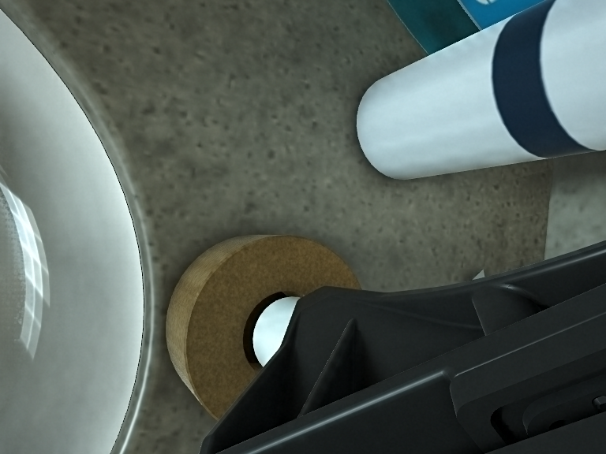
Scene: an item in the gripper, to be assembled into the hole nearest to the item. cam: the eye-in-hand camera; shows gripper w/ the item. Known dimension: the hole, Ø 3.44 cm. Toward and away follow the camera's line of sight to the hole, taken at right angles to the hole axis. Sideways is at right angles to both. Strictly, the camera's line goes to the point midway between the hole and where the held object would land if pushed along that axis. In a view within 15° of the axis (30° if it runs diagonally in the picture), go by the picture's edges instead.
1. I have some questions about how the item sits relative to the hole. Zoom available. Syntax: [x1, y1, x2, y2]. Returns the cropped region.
[160, 240, 350, 430]
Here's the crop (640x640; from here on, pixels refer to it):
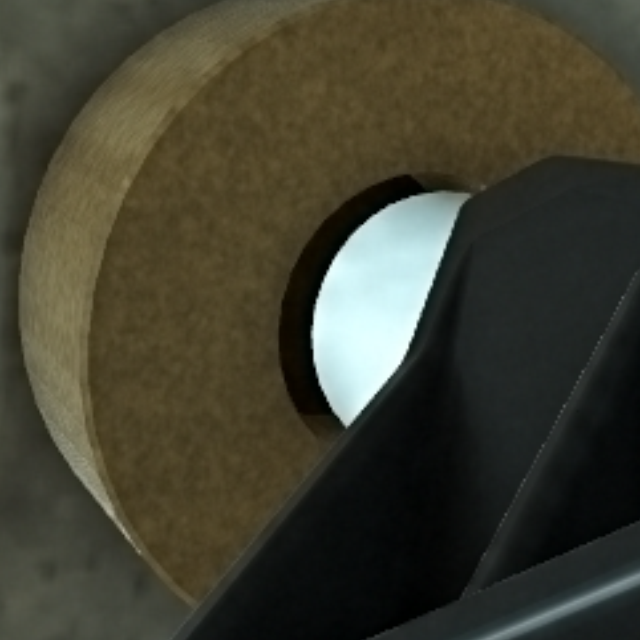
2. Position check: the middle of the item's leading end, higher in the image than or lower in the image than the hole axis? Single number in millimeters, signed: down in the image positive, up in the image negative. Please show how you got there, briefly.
Leading end at (424, 319), hole at (421, 322)
Gap along the axis ≈ 1.6 mm
Pushed straight in, it lands at (419, 316)
Its miss has a component of 4.7 px up in the image
Scale that way ≈ 8.92 px/mm
Offset = 4.7 / 8.92 = 0.5 mm
Final answer: -0.5
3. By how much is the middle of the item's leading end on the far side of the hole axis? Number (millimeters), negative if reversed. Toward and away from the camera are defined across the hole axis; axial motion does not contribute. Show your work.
Leading end at (424, 319), hole at (421, 322)
Gap along the axis ≈ 1.6 mm
Pushed straight in, it lands at (419, 316)
Its miss has a component of 4.8 px towards the camera
Scale that way ≈ 7.8 px/mm
Offset = 4.8 / 7.8 = 0.6 mm
Final answer: -0.6
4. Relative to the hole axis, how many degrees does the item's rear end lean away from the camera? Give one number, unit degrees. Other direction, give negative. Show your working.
If it were straight, the item would be seen about 27° from end-on
It's seen about 32° from end-on
Its rear end leans 32 - 27 = 5° away from the camera, so its leading end points towards the camera
Final answer: 5
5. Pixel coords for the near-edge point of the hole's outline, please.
(294, 263)
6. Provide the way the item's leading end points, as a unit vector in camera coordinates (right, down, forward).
[-0.51, -0.02, 0.86]
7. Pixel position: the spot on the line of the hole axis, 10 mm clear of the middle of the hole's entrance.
(459, 340)
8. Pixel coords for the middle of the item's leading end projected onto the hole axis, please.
(427, 325)
